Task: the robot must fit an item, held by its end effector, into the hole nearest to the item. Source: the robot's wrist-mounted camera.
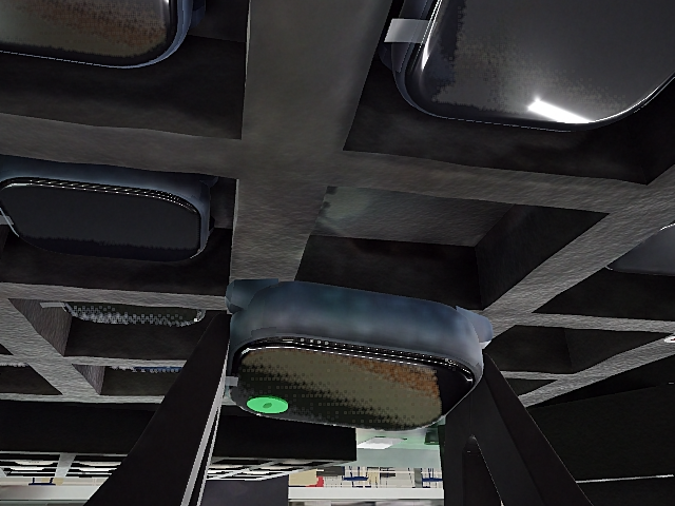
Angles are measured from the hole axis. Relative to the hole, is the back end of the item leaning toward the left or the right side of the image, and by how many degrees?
Toward the left side, 2 degrees
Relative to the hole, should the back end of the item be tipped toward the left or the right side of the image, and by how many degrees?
Toward the right side, 2 degrees
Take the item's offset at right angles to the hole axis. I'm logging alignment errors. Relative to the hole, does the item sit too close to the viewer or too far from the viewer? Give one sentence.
It sits too close to the viewer.
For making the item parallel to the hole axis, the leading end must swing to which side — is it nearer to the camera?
yes
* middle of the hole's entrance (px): [422, 262]
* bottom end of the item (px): [348, 326]
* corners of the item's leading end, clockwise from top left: [258, 266], [472, 299], [416, 371], [244, 349]
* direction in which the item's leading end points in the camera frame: [0.04, -0.80, 0.60]
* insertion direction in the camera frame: [-0.02, -0.90, 0.44]
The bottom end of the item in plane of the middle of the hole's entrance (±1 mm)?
no
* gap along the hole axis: 20.1 mm
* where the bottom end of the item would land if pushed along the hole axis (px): [346, 236]
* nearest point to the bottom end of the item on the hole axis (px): [430, 345]
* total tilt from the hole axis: 12°
